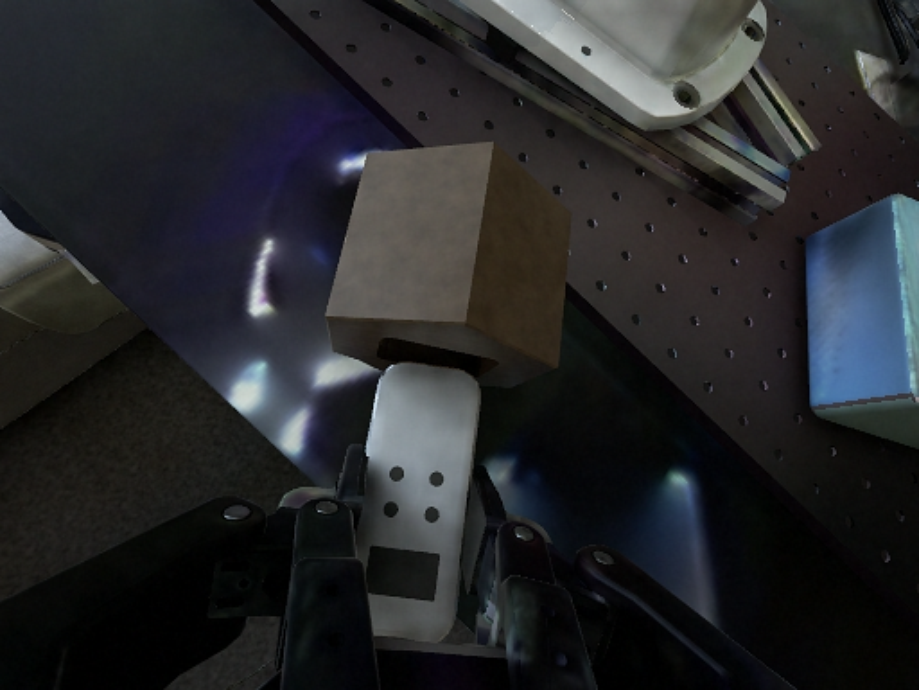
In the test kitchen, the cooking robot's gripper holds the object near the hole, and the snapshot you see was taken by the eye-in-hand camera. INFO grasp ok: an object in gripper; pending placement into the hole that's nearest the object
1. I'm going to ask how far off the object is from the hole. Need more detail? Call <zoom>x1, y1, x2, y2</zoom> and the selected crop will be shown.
<zoom>260, 260, 690, 690</zoom>
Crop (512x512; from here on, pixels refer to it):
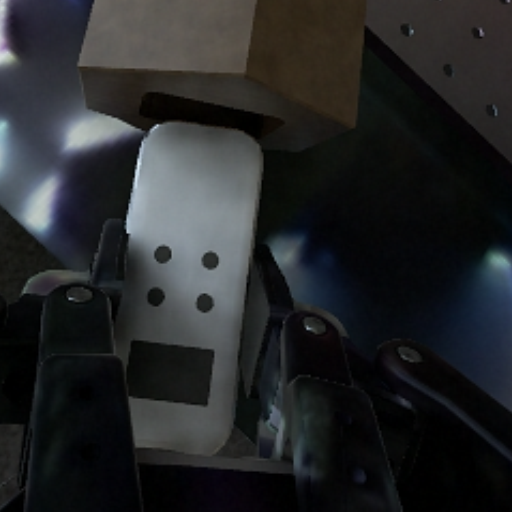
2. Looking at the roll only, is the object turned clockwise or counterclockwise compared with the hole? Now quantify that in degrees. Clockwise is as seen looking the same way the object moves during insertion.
Counterclockwise, 9°
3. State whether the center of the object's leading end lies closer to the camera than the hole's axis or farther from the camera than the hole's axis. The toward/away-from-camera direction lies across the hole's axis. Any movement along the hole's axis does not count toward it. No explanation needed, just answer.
Farther
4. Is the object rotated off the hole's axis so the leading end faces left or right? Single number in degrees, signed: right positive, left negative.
-1
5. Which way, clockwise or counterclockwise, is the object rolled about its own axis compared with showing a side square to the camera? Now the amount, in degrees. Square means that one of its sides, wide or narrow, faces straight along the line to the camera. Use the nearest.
0°
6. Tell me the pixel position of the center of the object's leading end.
[205, 133]
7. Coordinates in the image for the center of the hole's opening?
[208, 118]
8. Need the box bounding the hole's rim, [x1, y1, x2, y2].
[137, 88, 290, 140]
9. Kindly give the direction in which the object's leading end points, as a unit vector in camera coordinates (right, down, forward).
[0.13, -0.94, 0.31]
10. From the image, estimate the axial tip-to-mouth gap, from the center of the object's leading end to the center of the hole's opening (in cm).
0.20 cm
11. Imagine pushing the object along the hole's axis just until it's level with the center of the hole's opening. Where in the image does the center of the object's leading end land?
[206, 126]
